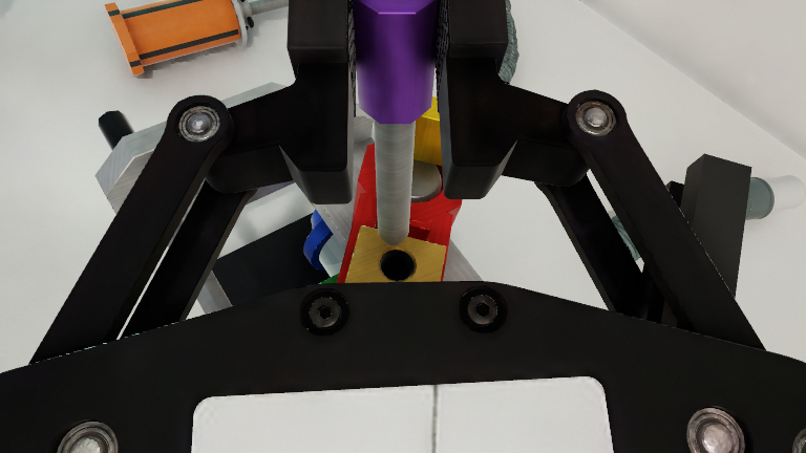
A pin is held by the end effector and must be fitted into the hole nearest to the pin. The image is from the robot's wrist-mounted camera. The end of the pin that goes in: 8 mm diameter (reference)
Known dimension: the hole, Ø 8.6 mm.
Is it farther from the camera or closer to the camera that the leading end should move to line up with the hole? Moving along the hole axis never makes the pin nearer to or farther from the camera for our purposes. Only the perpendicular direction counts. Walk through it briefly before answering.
Leading end at (393, 237), hole at (397, 264)
Gap along the axis ≈ 3.8 mm
Pushed straight in, it lands at (391, 244)
Its miss has a component of 18.1 px farther from the camera
Scale that way ≈ 3.33 px/mm
Offset = 18.1 / 3.33 = 5.4 mm
So: closer
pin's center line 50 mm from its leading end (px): (394, 105)
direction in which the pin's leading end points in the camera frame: [-0.02, 0.51, 0.86]
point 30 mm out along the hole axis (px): (416, 204)
